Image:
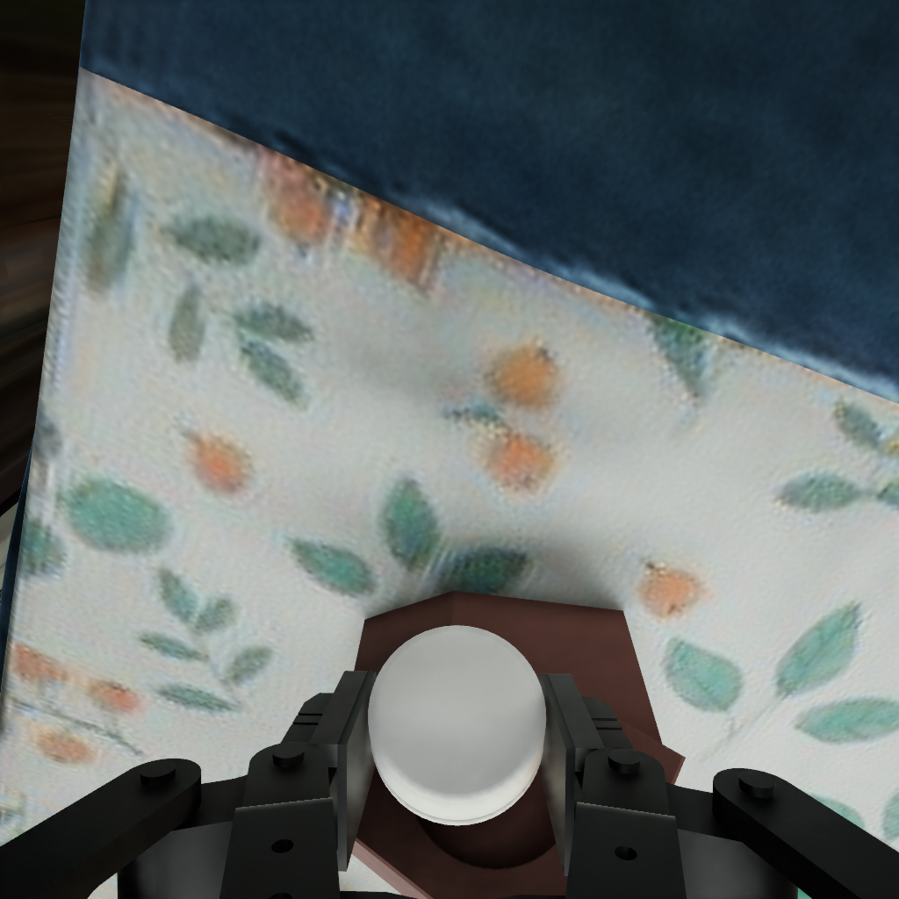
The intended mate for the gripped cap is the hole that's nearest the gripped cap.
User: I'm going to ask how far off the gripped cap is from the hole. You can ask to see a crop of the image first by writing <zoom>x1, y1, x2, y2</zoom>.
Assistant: <zoom>250, 489, 660, 899</zoom>
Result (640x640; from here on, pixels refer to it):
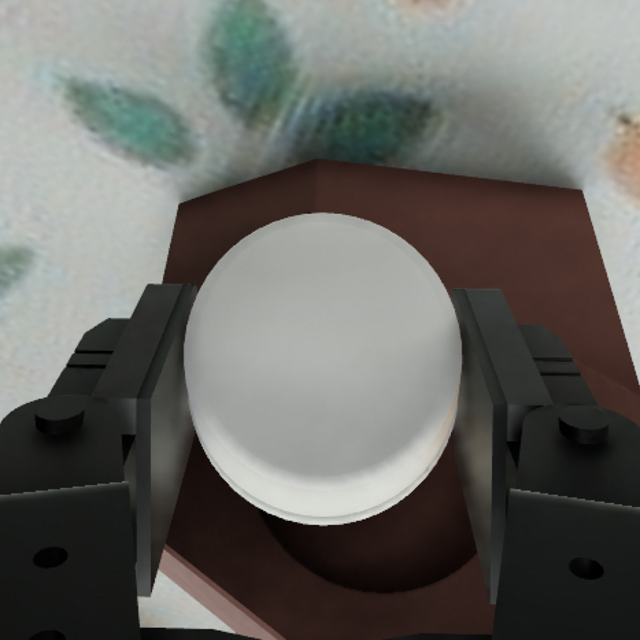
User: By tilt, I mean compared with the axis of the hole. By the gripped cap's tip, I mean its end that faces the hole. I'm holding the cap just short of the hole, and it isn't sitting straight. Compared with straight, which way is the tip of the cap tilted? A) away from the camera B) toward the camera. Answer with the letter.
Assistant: A
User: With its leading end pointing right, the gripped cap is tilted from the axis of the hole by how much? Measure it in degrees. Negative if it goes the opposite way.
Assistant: -1.4
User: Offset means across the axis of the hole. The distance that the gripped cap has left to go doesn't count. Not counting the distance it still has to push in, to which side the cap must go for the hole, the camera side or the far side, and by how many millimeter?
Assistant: To the far side, 3.4 mm.
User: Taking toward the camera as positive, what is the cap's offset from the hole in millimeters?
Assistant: 3.4 mm
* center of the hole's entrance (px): (378, 442)
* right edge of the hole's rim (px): (512, 437)
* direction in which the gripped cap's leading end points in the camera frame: [0.02, 0.64, 0.77]
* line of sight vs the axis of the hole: 22.6 degrees
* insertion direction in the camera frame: [0.05, 0.75, 0.66]
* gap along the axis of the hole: 30.9 mm
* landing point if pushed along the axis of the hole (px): (331, 465)
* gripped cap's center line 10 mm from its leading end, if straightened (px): (320, 339)
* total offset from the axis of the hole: 8.5 mm
